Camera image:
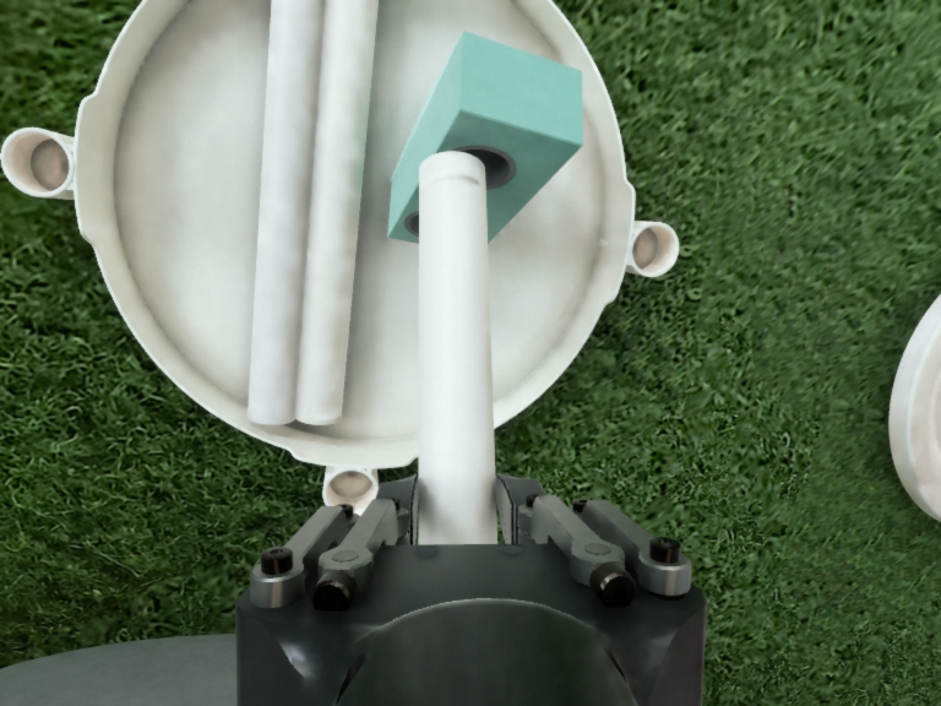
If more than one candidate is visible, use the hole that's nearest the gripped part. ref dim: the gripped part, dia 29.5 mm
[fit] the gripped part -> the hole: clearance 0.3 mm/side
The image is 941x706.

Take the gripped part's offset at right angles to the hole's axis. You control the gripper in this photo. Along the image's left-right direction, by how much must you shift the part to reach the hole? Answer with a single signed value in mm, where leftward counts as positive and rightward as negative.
-11 mm
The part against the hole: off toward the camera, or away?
toward the camera
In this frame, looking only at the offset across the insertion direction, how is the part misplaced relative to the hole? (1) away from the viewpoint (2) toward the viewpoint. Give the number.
2
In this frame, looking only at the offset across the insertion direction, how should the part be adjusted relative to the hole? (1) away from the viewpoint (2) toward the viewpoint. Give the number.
1
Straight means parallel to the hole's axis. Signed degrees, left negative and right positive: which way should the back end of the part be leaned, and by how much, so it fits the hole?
-3°
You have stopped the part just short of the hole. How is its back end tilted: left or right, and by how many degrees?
Right, 3°
